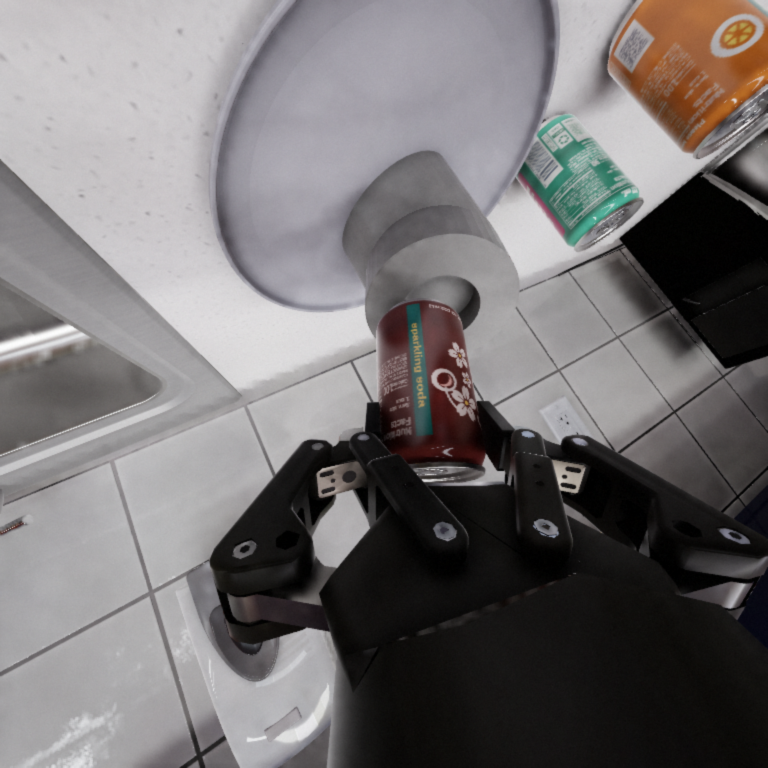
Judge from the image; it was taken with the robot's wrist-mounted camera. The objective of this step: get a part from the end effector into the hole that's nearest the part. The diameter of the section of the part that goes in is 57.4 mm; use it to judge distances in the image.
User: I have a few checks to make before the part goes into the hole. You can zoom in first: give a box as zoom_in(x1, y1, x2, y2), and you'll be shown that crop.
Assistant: zoom_in(230, 120, 600, 490)
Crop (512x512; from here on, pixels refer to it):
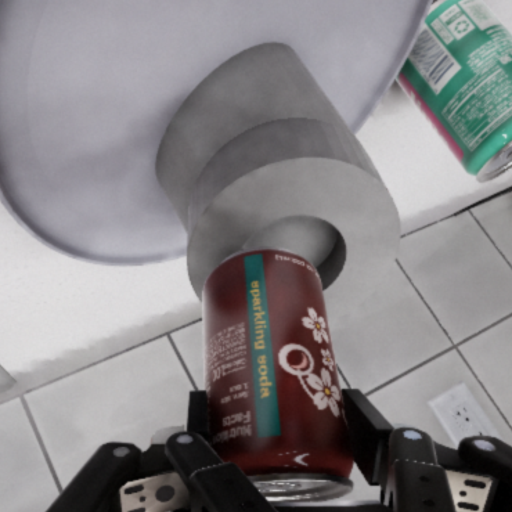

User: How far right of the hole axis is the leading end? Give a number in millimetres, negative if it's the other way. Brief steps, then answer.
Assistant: Leading end at [259, 278], hole at [290, 264]
Gap along the axis ≈ 21.3 mm
Pushed straight in, it lands at [256, 252]
Its miss has a component of 32.3 px left
Scale that way ≈ 1.89 px/mm
Offset = 32.3 / 1.89 = 17.1 mm
So: -17.1

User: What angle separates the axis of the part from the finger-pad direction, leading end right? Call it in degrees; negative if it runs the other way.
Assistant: 0

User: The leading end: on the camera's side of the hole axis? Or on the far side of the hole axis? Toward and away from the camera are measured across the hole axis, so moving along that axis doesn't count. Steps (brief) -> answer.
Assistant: Leading end at [259, 278], hole at [290, 264]
Gap along the axis ≈ 21.3 mm
Pushed straight in, it lands at [256, 252]
Its miss has a component of 19.5 px towards the camera
Scale that way ≈ 1.49 px/mm
Offset = 19.5 / 1.49 = 13.1 mm
So: Camera's side

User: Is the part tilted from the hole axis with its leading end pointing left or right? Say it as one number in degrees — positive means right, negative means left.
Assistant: +3

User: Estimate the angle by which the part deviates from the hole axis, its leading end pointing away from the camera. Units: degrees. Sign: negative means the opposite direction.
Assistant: -10

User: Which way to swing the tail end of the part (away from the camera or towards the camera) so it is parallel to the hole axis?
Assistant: Towards

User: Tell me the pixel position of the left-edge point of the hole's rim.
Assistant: [238, 275]

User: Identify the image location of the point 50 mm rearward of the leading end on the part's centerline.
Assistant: [267, 367]

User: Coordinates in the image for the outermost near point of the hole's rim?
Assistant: [284, 217]

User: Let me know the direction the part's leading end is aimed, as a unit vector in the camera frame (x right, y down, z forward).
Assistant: [-0.02, -0.89, 0.46]

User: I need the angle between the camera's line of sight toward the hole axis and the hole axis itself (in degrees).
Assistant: 39°

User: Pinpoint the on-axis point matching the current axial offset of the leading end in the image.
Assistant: [296, 290]

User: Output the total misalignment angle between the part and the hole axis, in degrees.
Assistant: 11°
